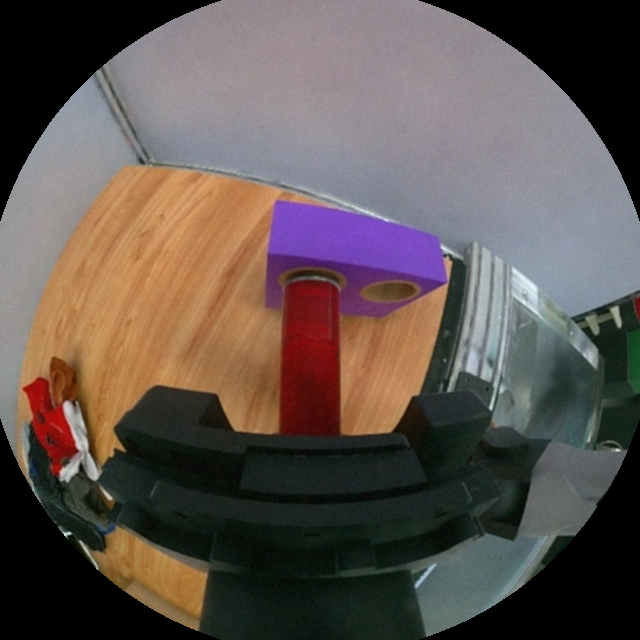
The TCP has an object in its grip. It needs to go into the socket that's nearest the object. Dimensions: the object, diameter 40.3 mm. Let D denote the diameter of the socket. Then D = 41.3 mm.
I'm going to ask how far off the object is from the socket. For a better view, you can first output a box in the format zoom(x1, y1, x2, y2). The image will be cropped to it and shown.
zoom(190, 220, 410, 440)
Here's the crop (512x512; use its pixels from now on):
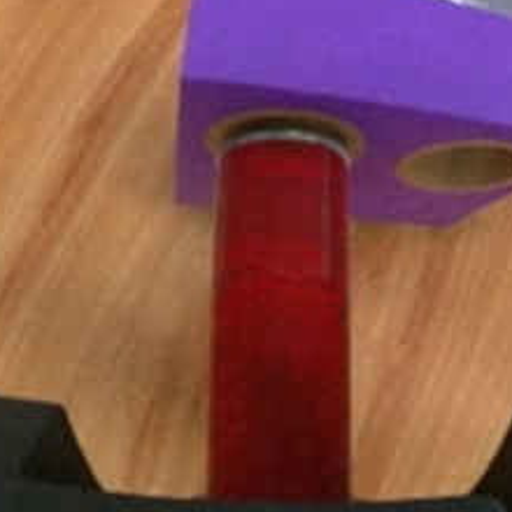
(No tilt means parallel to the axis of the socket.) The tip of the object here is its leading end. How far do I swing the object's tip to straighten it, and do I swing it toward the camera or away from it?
3°, toward the camera
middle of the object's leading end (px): [283, 160]
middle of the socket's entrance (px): [285, 146]
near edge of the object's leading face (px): [283, 129]
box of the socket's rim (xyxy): [218, 116, 352, 169]
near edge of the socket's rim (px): [286, 116]
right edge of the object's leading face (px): [348, 161]
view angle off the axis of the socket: 67 degrees
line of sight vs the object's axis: 66 degrees
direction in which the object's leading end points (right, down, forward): [0.01, -0.96, 0.29]
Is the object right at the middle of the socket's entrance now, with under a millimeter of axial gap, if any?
no
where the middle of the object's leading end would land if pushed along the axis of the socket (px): [283, 145]
